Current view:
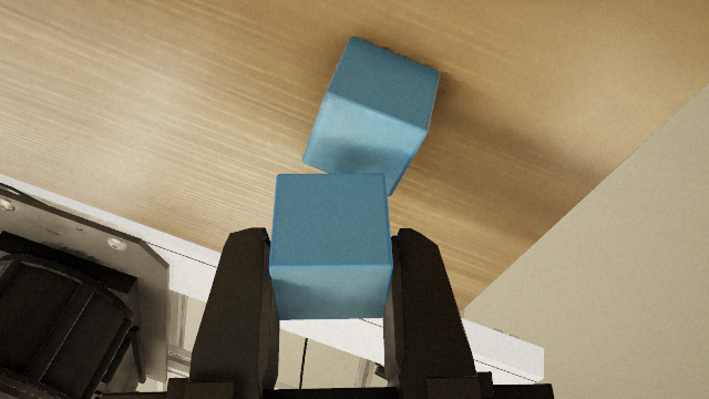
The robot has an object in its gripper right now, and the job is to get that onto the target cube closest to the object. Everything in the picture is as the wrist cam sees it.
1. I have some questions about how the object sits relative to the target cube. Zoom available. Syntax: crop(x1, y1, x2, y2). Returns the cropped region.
crop(190, 0, 560, 370)
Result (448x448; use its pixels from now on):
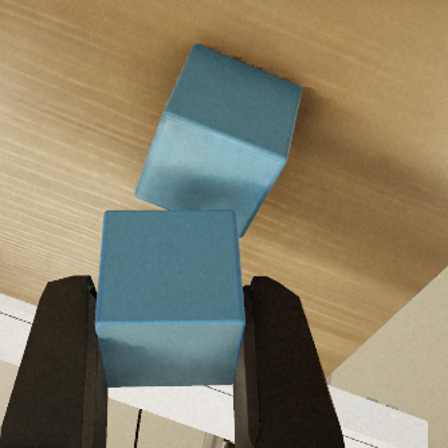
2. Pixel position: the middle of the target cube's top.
(204, 181)
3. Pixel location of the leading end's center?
(170, 247)
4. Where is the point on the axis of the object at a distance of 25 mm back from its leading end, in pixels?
(171, 342)
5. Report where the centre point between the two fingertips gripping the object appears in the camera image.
(170, 285)
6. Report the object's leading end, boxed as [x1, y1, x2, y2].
[103, 208, 236, 281]
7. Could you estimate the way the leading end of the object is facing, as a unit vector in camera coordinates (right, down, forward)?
[-0.03, -0.79, 0.62]
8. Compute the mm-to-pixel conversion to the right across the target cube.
4.2
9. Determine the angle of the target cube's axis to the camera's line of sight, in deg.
45 deg
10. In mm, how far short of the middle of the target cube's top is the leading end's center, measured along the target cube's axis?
14 mm
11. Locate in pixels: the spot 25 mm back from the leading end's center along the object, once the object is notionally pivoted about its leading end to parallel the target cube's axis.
(140, 337)
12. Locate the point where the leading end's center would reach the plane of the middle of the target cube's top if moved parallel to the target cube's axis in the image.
(184, 204)
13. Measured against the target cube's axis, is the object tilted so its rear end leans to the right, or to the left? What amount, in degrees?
right, 15 deg
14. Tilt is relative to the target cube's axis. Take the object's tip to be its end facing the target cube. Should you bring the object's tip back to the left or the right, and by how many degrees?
The right, 15°
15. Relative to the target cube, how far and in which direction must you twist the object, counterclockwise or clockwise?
Twist it 15° clockwise.
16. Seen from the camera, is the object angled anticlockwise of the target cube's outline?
Yes
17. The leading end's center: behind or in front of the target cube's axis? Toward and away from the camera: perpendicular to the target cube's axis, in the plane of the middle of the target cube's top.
behind
